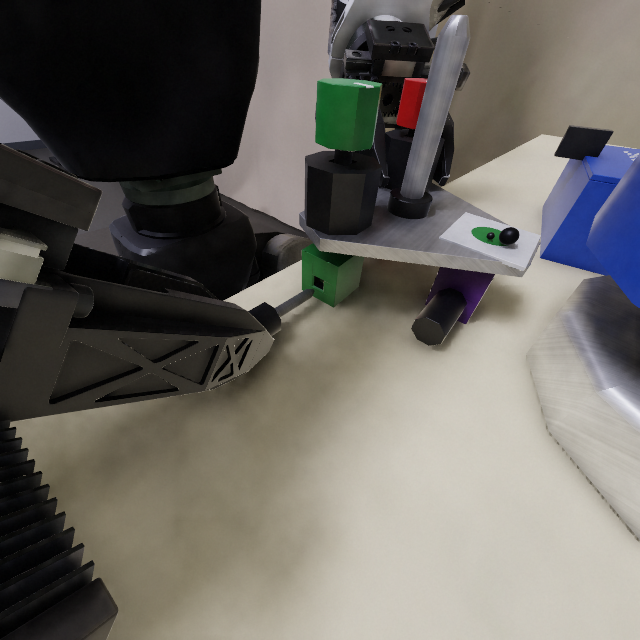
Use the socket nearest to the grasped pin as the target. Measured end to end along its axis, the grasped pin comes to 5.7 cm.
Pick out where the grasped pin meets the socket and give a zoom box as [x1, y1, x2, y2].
[230, 250, 330, 350]
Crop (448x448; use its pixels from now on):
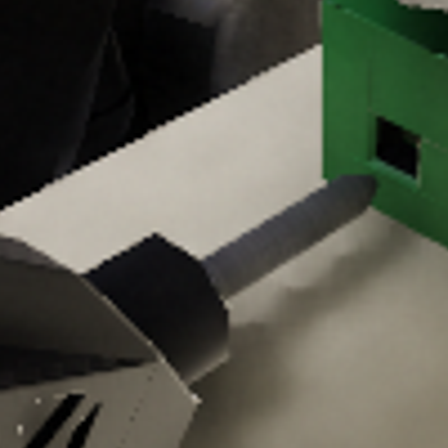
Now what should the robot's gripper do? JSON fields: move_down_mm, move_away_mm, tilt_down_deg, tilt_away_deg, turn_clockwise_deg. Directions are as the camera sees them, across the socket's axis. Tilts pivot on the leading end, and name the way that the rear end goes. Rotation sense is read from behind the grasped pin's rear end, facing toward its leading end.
{"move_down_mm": -1.5, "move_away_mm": -2.1, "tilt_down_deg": 3, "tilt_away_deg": 3, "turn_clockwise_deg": 0}
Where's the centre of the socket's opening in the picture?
(395, 150)
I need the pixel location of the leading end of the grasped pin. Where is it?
(373, 181)
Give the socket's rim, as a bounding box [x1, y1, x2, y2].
[373, 116, 417, 183]
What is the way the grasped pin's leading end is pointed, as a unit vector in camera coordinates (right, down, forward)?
[0.63, -0.46, 0.62]
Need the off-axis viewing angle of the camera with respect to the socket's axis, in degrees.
51
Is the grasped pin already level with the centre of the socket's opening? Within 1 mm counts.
No
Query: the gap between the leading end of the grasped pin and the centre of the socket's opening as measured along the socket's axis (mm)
3.4
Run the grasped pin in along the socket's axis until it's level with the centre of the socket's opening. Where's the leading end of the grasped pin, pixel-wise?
(393, 167)
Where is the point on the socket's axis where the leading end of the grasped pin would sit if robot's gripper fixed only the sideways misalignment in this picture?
(375, 164)
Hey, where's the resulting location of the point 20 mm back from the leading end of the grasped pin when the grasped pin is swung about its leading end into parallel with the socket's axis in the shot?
(249, 270)
